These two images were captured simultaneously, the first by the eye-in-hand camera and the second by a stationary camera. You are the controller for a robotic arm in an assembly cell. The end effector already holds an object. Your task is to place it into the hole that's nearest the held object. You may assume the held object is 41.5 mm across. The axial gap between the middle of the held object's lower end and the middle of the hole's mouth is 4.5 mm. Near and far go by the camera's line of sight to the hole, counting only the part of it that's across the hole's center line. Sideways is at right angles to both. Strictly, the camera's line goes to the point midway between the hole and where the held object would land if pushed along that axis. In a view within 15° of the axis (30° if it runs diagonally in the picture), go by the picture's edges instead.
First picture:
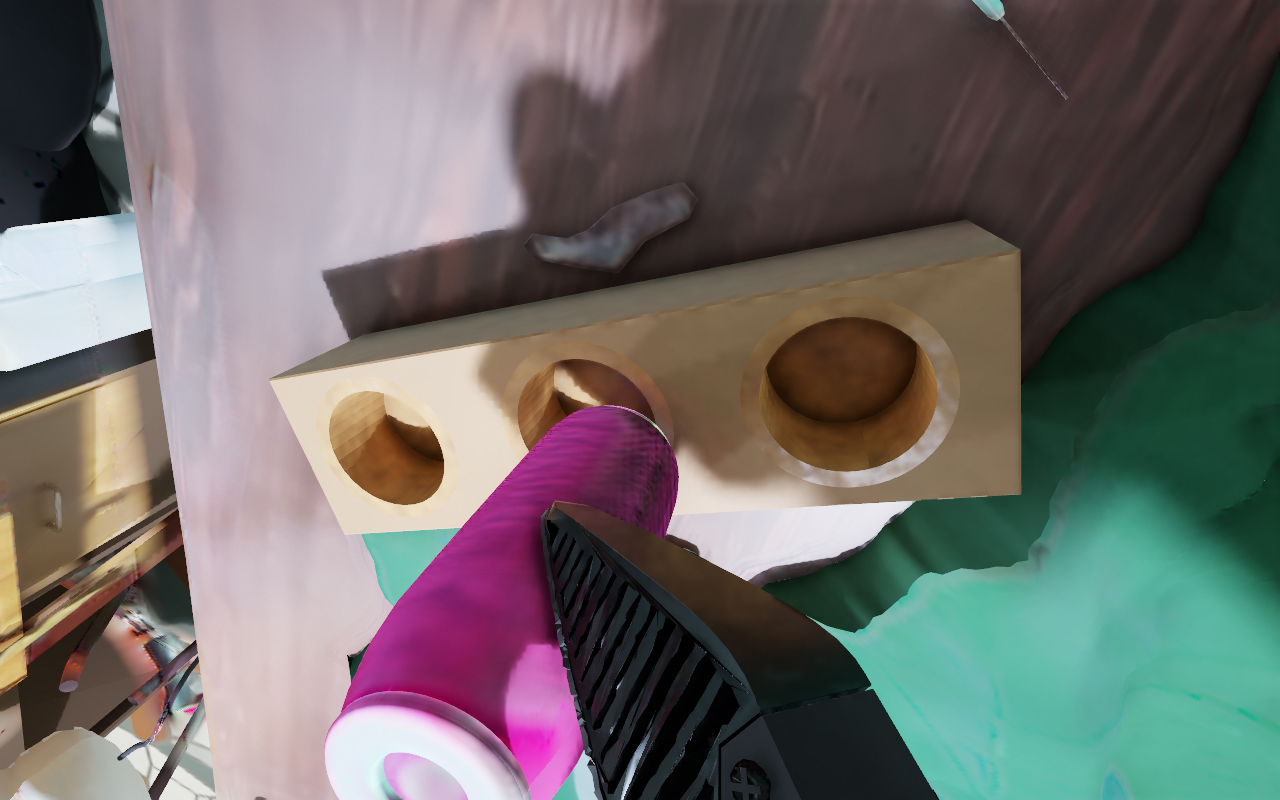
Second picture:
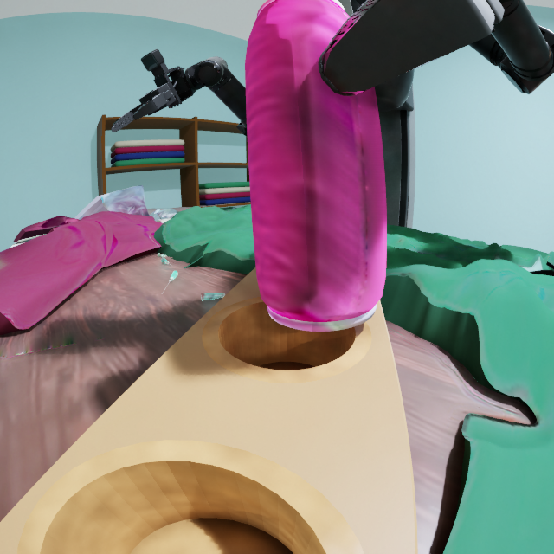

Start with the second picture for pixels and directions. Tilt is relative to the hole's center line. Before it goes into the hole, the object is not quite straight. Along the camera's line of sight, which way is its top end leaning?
Away from the camera

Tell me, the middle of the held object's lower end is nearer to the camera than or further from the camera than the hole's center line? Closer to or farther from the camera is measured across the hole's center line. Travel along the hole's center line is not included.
Further

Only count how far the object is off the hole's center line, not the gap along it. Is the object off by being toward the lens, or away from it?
Away from the lens, 6.8 mm.

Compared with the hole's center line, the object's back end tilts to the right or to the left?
Left

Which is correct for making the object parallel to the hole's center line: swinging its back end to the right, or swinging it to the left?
Right

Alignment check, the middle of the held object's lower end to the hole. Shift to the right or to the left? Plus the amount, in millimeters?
Left, 11.2 mm

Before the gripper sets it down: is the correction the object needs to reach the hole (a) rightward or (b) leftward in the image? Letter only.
b
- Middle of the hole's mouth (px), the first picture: (585, 427)
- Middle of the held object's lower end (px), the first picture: (615, 462)
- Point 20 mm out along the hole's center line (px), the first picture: (561, 460)
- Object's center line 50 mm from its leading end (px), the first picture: (556, 561)
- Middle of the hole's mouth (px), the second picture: (286, 327)
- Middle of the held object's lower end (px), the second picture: (321, 306)
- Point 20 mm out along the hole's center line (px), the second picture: (287, 267)
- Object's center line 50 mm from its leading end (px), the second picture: (315, 152)
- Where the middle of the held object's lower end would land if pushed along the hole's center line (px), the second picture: (321, 318)
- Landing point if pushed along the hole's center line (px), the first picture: (619, 455)

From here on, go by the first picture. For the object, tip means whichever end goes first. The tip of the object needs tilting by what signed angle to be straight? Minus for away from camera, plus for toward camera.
+5°

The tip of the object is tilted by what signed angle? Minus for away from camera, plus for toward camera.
-5°

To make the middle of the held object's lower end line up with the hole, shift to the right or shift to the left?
Left

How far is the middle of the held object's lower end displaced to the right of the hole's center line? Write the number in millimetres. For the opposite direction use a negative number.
13.0
